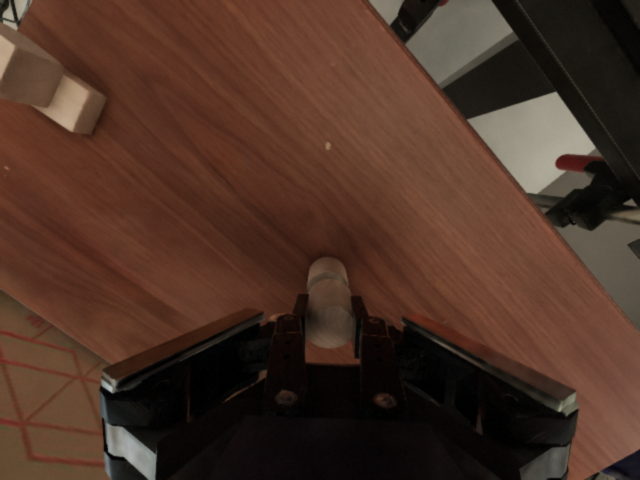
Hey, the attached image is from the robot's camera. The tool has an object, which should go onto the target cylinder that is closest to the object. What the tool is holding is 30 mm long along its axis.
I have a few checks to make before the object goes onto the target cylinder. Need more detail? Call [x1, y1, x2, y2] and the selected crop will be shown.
[270, 240, 370, 340]
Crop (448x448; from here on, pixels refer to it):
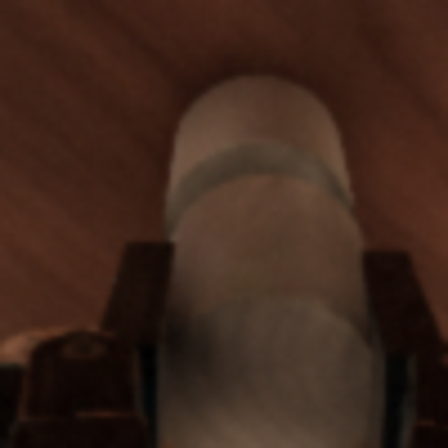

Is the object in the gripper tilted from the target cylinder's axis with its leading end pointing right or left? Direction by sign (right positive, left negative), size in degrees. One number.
1

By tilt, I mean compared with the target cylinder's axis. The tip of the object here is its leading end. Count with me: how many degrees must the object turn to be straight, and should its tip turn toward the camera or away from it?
3 degrees, away from the camera.

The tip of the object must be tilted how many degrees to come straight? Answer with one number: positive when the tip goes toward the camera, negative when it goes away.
-3°

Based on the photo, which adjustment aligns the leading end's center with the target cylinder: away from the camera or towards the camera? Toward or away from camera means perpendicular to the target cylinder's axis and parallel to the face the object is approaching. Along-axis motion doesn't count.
towards

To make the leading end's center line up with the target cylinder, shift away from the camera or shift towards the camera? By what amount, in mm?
towards, 2 mm

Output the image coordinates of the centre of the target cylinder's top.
(259, 230)

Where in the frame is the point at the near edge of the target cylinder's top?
(256, 140)

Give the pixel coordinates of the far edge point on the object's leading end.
(270, 341)

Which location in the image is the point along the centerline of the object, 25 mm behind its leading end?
(268, 367)

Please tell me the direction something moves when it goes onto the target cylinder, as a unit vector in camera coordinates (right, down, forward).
[0.02, -0.28, 0.96]

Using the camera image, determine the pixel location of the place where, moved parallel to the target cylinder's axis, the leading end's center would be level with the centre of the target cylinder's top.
(267, 245)
